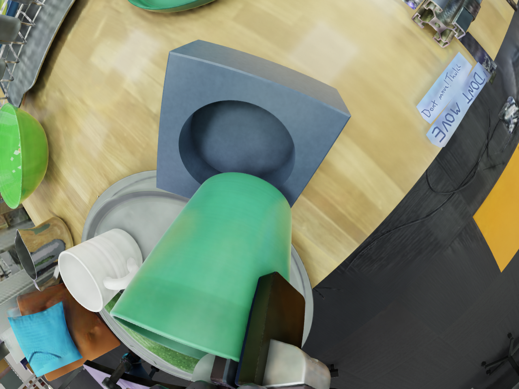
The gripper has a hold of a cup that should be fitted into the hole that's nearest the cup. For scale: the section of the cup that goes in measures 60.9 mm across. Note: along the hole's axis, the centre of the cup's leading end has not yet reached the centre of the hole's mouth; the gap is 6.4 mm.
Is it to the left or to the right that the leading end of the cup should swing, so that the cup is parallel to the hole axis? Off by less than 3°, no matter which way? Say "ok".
left
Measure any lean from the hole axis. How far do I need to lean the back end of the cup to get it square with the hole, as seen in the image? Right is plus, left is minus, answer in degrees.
6°
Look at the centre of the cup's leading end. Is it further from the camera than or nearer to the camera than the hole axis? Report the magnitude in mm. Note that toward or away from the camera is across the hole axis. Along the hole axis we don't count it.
31.3 mm further
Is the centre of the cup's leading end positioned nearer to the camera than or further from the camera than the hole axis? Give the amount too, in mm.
31.3 mm further
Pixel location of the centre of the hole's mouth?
(234, 156)
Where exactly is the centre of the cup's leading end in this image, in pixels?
(243, 209)
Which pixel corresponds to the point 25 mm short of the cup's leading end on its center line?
(231, 243)
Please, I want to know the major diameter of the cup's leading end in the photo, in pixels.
96
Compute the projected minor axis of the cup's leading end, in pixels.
64
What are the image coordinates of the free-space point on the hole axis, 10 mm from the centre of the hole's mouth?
(230, 168)
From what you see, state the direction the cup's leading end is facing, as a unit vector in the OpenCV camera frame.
[0.21, -0.67, 0.71]
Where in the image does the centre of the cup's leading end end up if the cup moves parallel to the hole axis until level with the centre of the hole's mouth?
(245, 201)
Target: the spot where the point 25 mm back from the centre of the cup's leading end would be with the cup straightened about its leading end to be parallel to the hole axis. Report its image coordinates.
(236, 244)
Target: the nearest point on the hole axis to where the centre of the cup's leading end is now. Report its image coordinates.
(232, 163)
